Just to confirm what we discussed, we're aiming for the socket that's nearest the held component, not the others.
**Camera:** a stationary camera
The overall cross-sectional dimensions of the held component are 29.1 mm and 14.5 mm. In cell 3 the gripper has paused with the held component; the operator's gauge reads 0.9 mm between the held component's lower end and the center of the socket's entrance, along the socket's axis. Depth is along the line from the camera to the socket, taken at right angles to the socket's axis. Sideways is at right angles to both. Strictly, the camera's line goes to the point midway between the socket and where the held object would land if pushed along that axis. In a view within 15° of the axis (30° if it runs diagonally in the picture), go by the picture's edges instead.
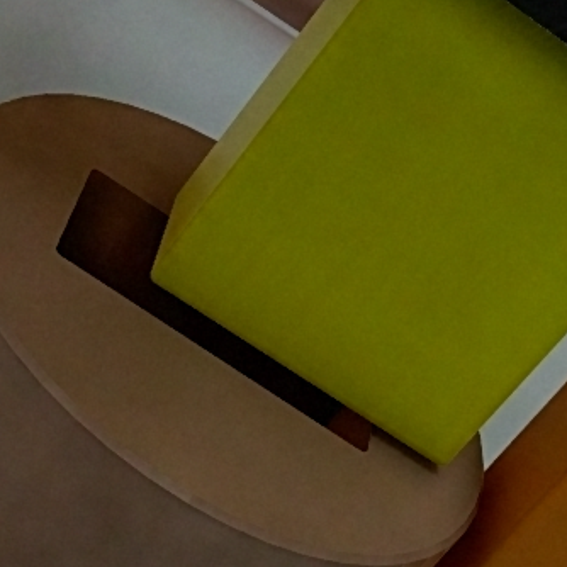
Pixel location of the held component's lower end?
(304, 330)
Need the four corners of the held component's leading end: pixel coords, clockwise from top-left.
(173, 197), (451, 376), (443, 472), (145, 281)
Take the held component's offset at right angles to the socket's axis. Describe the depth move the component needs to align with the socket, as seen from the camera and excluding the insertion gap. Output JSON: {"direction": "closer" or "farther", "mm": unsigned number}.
{"direction": "closer", "mm": 3.6}
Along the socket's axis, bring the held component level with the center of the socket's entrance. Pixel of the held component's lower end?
(298, 338)
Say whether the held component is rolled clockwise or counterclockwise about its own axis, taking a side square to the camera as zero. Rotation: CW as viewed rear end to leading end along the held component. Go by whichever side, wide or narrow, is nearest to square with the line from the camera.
Counterclockwise
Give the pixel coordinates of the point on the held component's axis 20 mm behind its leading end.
(444, 161)
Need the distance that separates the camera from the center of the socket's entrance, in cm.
18.6 cm
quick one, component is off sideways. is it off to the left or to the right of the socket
to the right
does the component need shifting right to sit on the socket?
no
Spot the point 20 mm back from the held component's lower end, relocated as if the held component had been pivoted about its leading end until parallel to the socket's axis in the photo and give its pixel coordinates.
(444, 160)
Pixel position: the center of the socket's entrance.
(225, 305)
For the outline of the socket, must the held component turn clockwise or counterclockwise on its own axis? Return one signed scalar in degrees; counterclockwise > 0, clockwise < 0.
-1
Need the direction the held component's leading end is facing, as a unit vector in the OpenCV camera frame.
[-0.50, 0.73, 0.47]
